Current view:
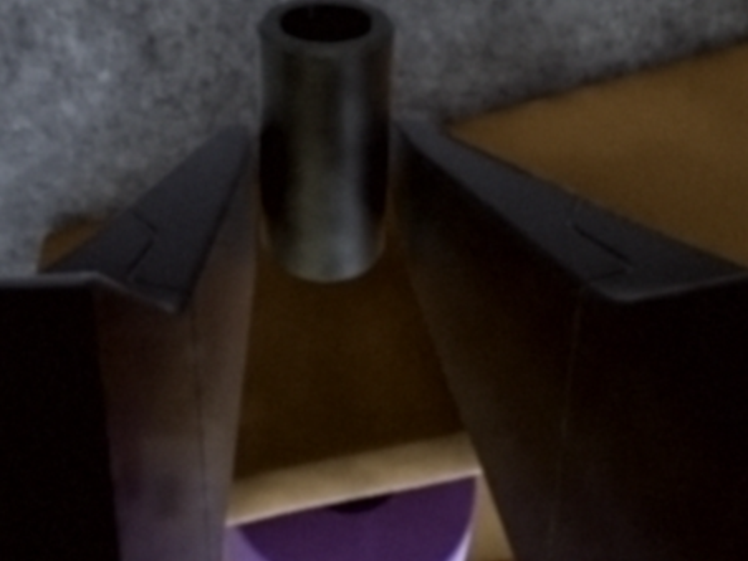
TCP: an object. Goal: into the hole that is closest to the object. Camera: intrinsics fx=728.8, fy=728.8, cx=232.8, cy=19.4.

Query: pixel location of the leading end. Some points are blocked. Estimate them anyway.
(322, 239)
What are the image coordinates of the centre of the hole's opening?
(343, 450)
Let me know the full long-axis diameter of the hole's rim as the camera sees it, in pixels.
123
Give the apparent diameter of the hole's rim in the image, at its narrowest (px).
110
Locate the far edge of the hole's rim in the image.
(345, 396)
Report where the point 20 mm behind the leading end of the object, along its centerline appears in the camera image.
(323, 126)
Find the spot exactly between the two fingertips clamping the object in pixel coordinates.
(311, 156)
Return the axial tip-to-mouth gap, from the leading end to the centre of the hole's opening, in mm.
56.3
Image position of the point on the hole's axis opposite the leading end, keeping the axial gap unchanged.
(360, 233)
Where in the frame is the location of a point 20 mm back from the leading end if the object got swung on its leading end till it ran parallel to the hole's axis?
(326, 133)
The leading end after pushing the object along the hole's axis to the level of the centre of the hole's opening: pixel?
(313, 457)
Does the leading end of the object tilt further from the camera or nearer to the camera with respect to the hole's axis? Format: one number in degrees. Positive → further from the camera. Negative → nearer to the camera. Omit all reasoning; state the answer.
-5
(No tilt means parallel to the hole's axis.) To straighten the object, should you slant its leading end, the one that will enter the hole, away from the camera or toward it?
away
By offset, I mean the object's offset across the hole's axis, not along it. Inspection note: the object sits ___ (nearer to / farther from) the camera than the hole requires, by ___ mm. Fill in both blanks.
Nearer to, 2.1 mm
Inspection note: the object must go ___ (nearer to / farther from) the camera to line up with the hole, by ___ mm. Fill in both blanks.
Farther from, 2.1 mm
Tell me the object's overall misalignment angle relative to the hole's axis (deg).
5
